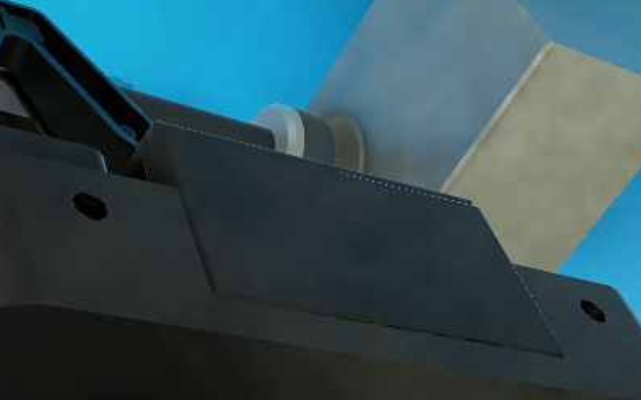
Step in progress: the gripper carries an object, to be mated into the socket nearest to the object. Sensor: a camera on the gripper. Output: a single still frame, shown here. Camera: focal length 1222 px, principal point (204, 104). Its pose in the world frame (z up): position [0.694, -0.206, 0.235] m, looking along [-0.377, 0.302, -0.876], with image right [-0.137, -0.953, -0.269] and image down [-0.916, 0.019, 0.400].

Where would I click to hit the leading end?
(306, 166)
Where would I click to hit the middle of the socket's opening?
(324, 173)
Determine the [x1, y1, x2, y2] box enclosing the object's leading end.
[277, 115, 338, 217]
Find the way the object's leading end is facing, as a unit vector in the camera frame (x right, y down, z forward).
[0.86, 0.25, 0.45]
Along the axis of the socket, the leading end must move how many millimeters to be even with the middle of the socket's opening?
1 mm
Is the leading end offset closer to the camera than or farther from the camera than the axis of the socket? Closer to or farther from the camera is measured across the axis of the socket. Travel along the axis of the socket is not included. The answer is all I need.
farther
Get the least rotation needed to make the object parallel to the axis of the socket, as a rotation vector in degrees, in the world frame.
[0, 0, 0]
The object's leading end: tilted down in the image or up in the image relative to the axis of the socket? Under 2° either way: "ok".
ok
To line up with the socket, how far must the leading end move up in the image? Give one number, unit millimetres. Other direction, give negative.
0
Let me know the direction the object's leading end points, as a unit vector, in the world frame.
[-0.52, -0.68, -0.52]
